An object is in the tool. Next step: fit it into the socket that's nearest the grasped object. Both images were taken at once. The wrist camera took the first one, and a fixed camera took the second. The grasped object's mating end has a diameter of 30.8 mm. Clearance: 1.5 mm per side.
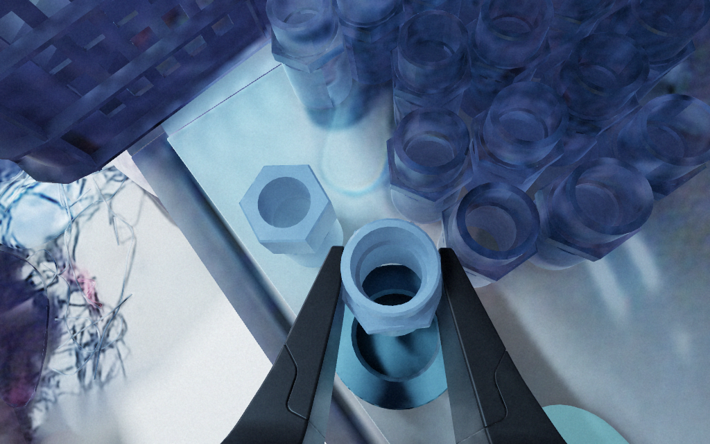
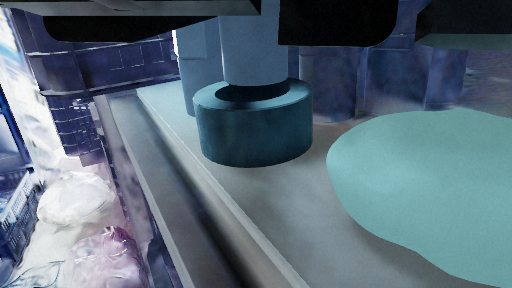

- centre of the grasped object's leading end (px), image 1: [392, 294]
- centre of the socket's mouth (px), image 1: [395, 334]
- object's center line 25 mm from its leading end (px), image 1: [391, 284]
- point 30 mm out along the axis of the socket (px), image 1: [393, 333]
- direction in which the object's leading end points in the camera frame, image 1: [0.10, 0.30, 0.95]
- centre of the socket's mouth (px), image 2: [252, 90]
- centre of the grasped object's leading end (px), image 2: [256, 79]
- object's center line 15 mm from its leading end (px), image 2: [254, 47]
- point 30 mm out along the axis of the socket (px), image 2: [246, 19]
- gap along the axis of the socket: 1.4 mm
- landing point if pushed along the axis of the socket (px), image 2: [256, 82]
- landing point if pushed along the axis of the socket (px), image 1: [392, 295]
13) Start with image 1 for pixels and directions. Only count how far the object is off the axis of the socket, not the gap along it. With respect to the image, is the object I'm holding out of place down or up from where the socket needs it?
up
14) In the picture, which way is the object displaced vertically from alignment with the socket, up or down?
Up
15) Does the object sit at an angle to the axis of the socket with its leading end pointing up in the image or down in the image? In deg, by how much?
2° down
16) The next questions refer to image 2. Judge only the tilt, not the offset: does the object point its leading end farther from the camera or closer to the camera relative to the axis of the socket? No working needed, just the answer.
closer
